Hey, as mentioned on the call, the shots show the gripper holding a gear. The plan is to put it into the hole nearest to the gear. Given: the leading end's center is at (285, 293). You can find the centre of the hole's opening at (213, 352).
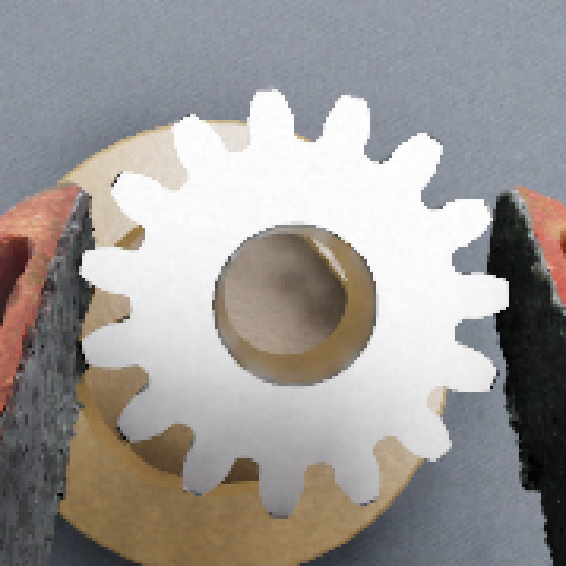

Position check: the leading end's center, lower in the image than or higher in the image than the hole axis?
Higher

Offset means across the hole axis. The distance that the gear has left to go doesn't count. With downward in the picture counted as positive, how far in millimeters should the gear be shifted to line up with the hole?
+9.3 mm

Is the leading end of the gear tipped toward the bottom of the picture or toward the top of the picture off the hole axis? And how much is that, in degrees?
Up, 3°
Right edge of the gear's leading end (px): (454, 290)
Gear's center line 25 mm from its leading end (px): (295, 305)
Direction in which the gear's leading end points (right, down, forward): [-0.03, 0.20, 0.98]

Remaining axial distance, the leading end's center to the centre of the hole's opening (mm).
Hard to tell from nearly end-on: about 26 to 41 mm. A look from the side would help.
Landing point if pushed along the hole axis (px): (286, 295)
